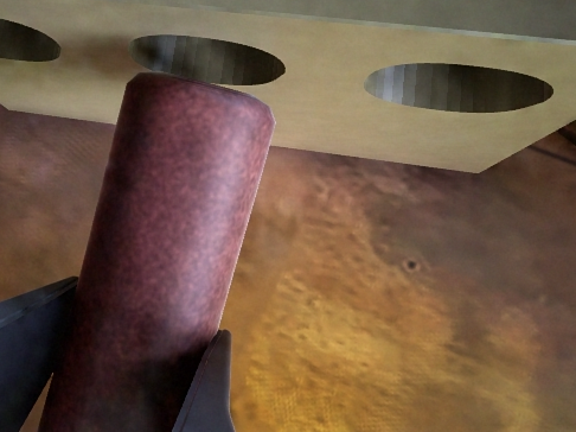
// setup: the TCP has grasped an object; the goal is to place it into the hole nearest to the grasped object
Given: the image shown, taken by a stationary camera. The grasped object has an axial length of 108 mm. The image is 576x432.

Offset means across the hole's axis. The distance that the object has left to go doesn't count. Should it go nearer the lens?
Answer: No
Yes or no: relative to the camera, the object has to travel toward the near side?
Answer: No
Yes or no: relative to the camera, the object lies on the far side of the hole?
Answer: No
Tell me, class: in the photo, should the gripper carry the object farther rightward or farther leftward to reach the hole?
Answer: It should carry it farther leftward.
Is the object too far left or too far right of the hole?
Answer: right
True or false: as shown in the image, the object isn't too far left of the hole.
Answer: True
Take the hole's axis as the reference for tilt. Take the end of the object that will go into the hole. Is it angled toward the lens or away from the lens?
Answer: Toward the lens
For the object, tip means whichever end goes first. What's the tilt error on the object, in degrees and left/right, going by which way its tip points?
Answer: 6° right
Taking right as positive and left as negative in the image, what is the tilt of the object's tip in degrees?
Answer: 6°
